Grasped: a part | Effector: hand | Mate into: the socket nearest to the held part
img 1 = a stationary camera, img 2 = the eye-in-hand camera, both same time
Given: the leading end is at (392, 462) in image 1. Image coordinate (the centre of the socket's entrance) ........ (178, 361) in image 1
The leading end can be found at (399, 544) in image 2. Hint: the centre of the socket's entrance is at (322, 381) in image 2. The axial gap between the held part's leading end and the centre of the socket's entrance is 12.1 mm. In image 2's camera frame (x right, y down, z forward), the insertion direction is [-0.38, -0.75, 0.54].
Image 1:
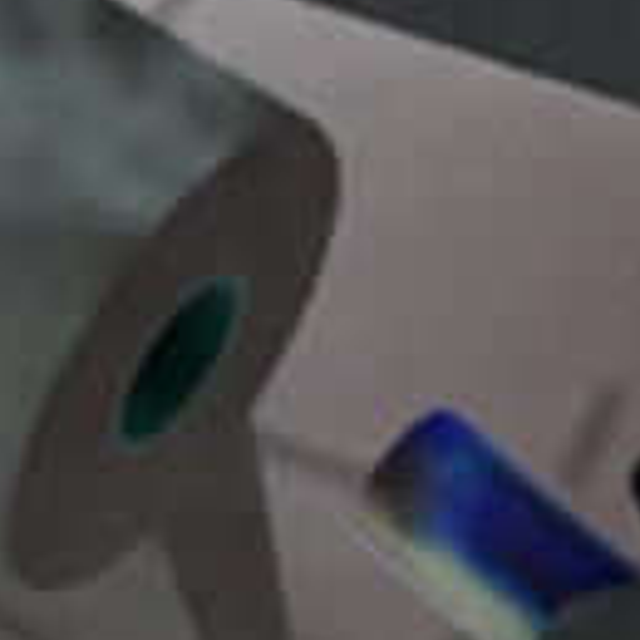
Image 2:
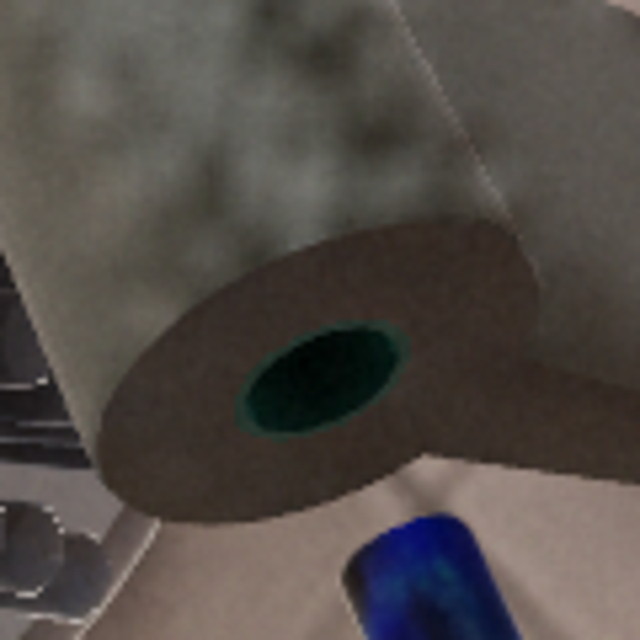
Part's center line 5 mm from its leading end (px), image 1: (473, 530)
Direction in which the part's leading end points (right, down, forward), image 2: [-0.40, -0.82, 0.41]
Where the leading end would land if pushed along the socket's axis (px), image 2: (313, 364)
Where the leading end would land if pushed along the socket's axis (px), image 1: (187, 330)
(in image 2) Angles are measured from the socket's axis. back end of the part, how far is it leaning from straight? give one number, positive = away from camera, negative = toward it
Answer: +9°
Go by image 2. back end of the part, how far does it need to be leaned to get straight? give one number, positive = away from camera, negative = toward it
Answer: -9°
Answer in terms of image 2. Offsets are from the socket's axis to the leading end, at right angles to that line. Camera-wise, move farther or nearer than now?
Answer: Farther
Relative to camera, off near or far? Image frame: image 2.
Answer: Near
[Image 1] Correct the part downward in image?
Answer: Yes
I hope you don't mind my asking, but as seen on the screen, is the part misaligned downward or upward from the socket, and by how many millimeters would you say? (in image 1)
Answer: Upward, 1.5 mm
